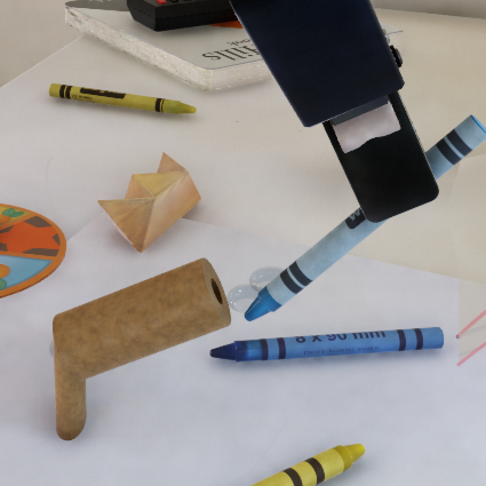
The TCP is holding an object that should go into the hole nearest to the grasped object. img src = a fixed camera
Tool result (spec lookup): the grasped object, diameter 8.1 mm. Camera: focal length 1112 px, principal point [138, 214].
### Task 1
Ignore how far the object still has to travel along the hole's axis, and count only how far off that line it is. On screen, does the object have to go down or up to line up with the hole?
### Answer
Up
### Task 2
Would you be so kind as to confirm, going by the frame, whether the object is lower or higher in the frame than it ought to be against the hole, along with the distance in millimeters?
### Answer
Lower, 11.1 mm
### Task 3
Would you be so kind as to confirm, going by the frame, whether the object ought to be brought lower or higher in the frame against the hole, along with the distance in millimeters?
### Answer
Higher, 11.1 mm
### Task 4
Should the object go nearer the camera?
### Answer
Yes
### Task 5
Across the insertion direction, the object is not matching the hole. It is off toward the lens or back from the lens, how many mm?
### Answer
Back from the lens, 3.4 mm.
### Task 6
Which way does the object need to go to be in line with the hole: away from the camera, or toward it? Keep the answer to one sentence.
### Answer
It needs to go toward the camera.
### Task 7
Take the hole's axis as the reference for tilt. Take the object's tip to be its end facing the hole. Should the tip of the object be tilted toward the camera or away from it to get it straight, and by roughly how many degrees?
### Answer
Toward the camera, 11°
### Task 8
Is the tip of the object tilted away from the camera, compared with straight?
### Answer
Yes
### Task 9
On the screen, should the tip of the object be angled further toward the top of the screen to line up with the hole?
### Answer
Yes
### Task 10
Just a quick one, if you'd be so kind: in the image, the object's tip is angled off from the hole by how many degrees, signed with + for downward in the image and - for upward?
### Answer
+18°
